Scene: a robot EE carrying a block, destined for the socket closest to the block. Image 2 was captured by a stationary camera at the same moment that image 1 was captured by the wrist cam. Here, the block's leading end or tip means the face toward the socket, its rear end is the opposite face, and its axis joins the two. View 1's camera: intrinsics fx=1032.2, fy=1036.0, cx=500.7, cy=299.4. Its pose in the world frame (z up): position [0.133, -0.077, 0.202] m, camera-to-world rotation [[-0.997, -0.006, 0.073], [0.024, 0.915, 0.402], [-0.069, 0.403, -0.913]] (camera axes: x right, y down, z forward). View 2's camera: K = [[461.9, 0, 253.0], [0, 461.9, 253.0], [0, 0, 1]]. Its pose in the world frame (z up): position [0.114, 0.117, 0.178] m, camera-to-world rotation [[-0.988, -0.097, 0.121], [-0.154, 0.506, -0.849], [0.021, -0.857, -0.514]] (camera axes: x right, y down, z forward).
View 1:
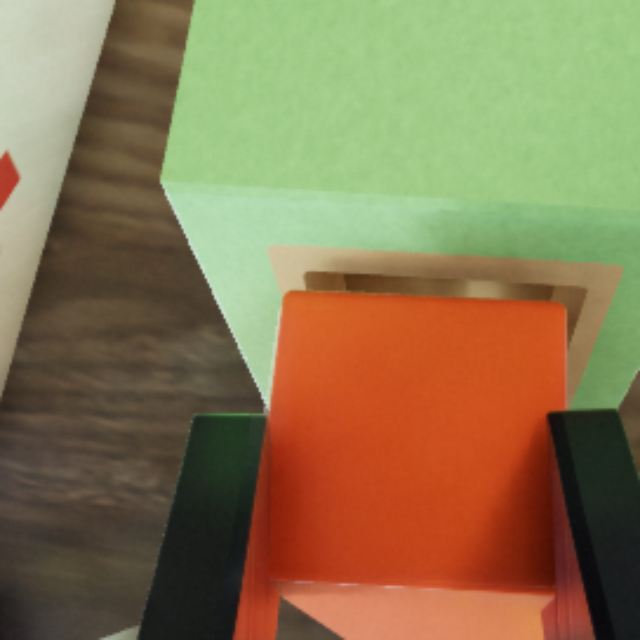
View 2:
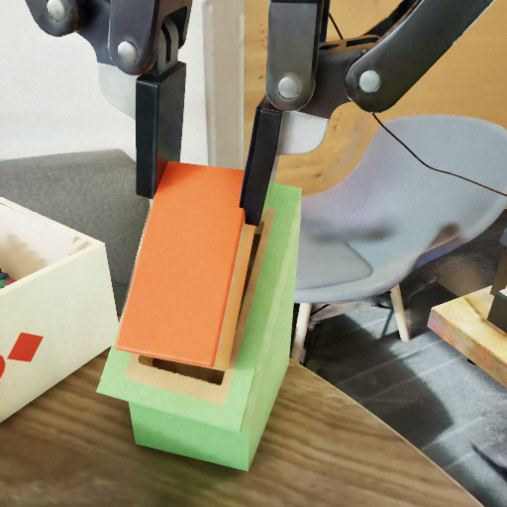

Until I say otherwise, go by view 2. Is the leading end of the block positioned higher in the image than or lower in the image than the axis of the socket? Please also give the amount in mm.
3 mm higher
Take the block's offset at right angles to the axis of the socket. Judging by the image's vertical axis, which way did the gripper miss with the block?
Up
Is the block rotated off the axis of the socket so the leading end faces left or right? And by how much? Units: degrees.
1° right
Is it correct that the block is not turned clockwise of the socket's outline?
Yes
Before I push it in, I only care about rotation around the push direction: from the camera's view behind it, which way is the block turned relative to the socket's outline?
Counterclockwise
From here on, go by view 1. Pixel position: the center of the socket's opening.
(443, 374)
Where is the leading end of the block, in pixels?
(442, 386)
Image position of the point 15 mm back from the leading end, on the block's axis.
(432, 503)
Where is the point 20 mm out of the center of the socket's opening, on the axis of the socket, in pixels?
(434, 526)
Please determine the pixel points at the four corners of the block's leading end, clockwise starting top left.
(281, 285), (568, 298), (548, 454), (360, 444)
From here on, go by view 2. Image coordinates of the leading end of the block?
(204, 278)
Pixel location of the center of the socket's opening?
(203, 289)
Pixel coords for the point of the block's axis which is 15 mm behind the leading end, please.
(194, 267)
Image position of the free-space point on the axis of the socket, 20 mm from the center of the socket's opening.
(190, 276)
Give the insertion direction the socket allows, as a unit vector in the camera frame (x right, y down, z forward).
[0.09, 0.29, 0.95]
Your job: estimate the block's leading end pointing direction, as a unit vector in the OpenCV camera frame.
[0.11, 0.29, 0.95]
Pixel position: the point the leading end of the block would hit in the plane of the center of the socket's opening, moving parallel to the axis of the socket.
(205, 280)
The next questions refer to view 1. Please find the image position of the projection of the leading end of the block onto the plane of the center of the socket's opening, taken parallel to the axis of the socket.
(443, 365)
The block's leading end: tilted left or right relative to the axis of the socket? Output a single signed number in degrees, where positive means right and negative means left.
+1
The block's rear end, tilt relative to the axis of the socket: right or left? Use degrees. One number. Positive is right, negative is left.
-1
